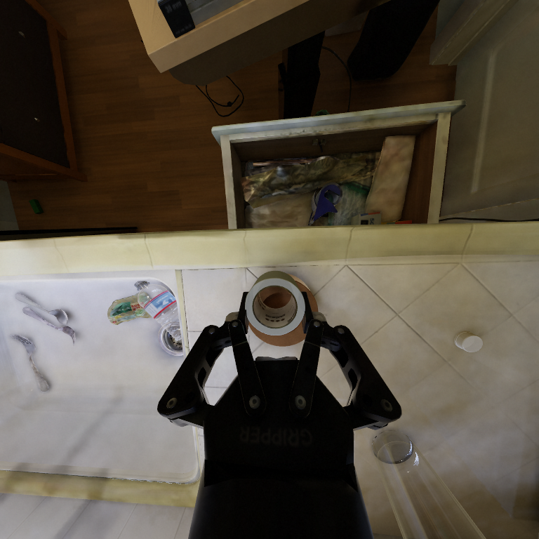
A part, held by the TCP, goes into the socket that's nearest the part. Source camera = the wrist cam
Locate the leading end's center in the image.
(275, 293)

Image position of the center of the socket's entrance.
(281, 313)

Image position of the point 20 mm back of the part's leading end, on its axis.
(275, 298)

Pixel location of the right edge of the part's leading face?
(298, 293)

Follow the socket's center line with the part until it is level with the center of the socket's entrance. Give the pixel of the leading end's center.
(275, 290)

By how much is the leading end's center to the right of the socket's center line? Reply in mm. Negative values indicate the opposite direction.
-8

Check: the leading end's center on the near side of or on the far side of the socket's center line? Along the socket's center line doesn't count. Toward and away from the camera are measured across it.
near side

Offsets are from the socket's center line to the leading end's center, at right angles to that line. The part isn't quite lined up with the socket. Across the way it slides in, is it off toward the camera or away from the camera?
toward
